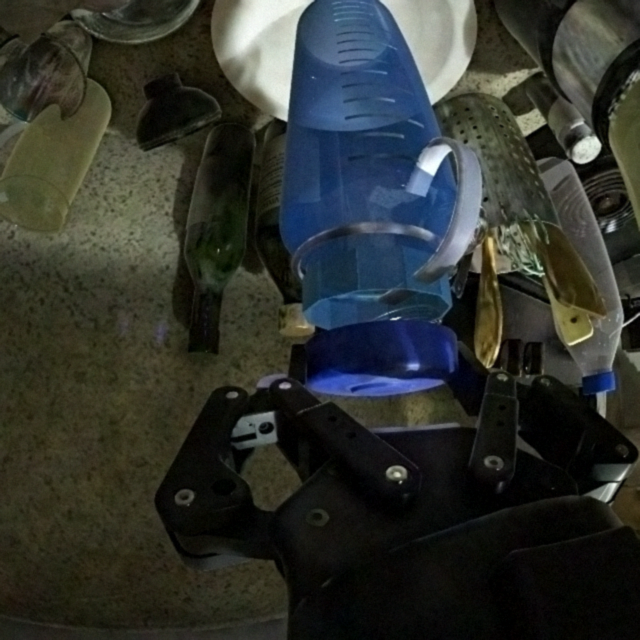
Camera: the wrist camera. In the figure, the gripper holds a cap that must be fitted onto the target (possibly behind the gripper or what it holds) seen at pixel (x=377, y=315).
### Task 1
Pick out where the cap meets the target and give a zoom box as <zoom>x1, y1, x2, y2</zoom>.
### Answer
<zoom>260, 160, 530, 430</zoom>
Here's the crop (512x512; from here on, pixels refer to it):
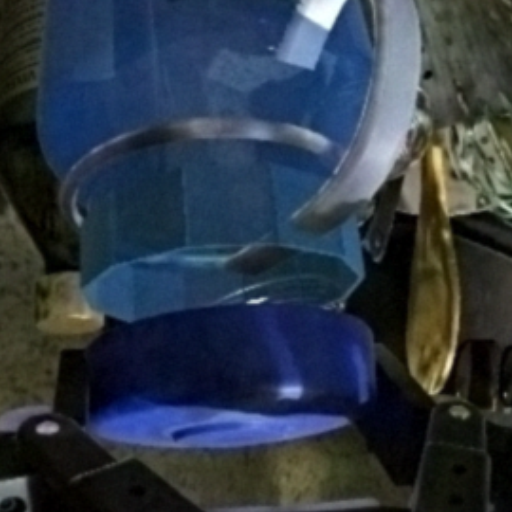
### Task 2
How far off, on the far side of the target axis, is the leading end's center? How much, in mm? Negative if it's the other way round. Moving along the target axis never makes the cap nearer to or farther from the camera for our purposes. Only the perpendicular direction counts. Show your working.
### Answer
Leading end at (229, 349), target at (222, 294)
Gap along the axis ≈ 10.4 mm
Pushed straight on, it lands at (227, 310)
Its miss has a component of 16.2 px farther from the camera
Scale that way ≈ 1.08 px/mm
Offset = 16.2 / 1.08 = 15.0 mm
So: 15.0
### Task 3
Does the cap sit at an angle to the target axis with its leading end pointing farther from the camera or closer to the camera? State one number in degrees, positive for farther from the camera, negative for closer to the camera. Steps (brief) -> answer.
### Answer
If it were straight, the cap would be seen about 79° from end-on
It's seen about 74° from end-on
Its rear end leans 79 - 74 = 5° closer to the camera, so its leading end points farther from the camera
So: 5
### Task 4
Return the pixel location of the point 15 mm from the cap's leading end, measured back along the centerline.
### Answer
(232, 407)
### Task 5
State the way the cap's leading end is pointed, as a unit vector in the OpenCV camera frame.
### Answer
[0.00, -0.94, 0.35]
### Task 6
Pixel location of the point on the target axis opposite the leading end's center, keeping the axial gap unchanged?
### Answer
(224, 337)
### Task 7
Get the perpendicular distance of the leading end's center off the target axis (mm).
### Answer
15.0
